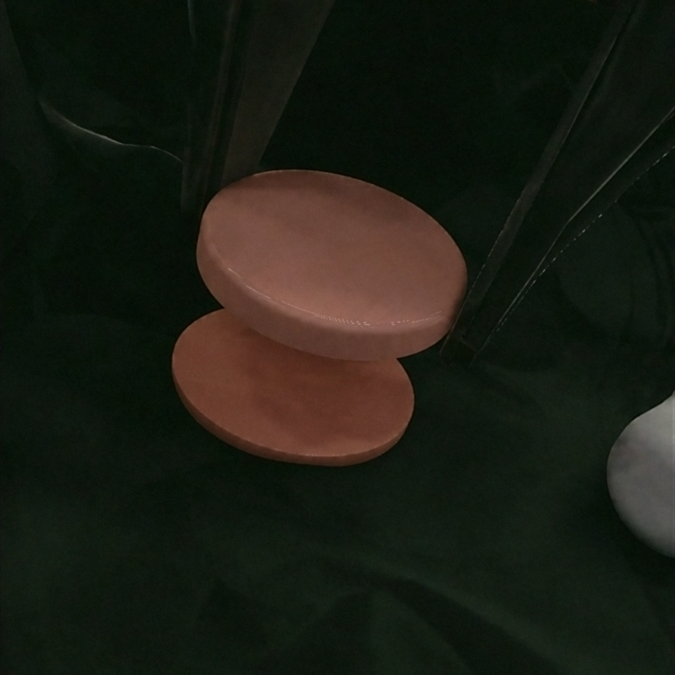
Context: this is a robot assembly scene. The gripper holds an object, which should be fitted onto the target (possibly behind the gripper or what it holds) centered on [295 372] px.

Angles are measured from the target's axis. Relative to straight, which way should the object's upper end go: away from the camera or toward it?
Its upper end should go away from the camera.
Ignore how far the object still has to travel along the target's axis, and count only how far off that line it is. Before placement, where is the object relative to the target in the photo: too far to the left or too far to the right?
It's too far to the right.
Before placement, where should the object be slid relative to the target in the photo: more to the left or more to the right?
It should be slid more to the left.
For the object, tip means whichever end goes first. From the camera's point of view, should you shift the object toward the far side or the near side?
The far side
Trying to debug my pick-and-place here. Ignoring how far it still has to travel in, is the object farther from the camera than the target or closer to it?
Closer
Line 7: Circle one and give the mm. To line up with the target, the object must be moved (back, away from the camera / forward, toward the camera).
Back, away from the camera, 2.9 mm
